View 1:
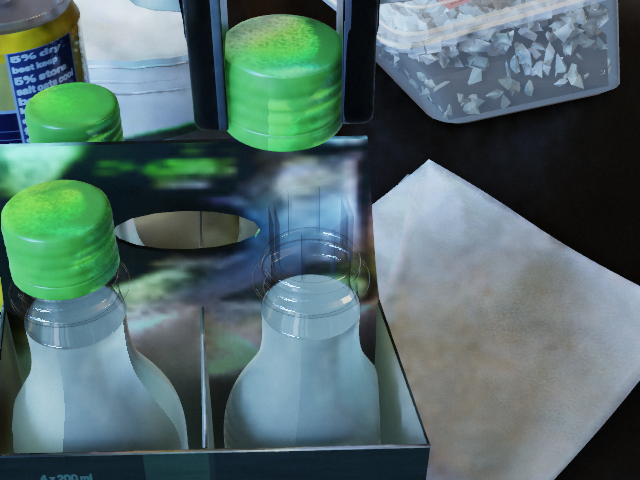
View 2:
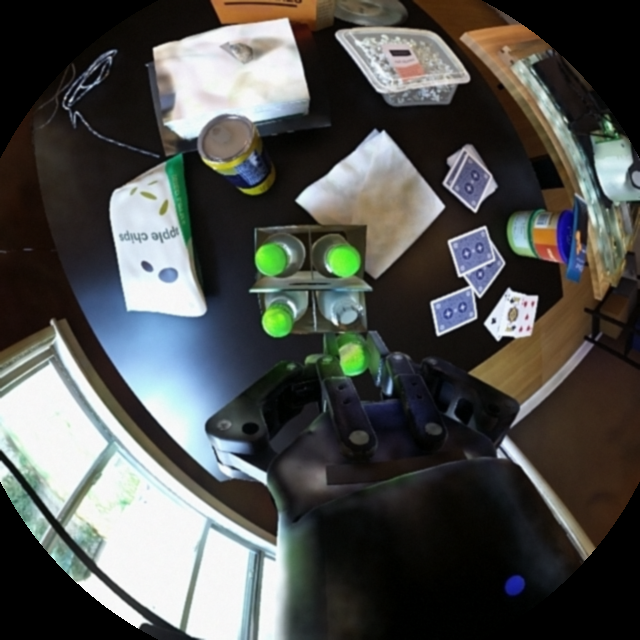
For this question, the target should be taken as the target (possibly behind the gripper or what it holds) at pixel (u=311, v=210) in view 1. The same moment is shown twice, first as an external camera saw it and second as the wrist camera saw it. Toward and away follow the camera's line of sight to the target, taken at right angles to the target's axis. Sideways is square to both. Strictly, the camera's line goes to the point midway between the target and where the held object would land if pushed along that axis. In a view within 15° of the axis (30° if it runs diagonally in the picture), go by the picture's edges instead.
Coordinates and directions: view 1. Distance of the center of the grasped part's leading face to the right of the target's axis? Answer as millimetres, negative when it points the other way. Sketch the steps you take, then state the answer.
Leading end at [282, 116], target at [311, 210]
Gap along the axis ≈ 31.8 mm
Pushed straight on, it lands at [284, 236]
Its miss has a component of 26.7 px to the left
Scale that way ≈ 4.29 px/mm
Offset = 26.7 / 4.29 = 6.2 mm
=> -6.2
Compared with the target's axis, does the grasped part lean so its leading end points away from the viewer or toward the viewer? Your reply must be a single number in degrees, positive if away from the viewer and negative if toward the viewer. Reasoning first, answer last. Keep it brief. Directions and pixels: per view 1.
If it were straight, the grasped part would be seen about 59° from end-on
It's seen about 56° from end-on
Its rear end leans 59 - 56 = 3° toward the viewer, so its leading end points away from the viewer
=> 3
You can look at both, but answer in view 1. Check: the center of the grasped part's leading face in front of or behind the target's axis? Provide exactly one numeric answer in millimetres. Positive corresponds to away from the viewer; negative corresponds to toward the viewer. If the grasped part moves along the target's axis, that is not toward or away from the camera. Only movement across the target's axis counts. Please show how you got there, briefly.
View 1: leading end at [282, 116], target at [311, 210]
View 2: leading end at [348, 348], target at [350, 321]
Let g be the gap along the axis, d the offset away from view 1's camera, and s the offset to the right in view 1
s ≈ -6.2 mm
In view 1 it looks 19.6 mm out along the axis: 0.81 g + 0.59 d + 0.01 s = 19.6
In view 2 it looks 15.9 mm out along the axis: 0.34 g - 0.8 d + 0.49 s = 15.9
Solving: g = 31.7 mm, d = -10.2 mm
=> -10.2
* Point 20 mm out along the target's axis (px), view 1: [311, 138]
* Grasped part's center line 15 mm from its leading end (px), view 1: [283, 53]
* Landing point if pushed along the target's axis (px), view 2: [342, 332]
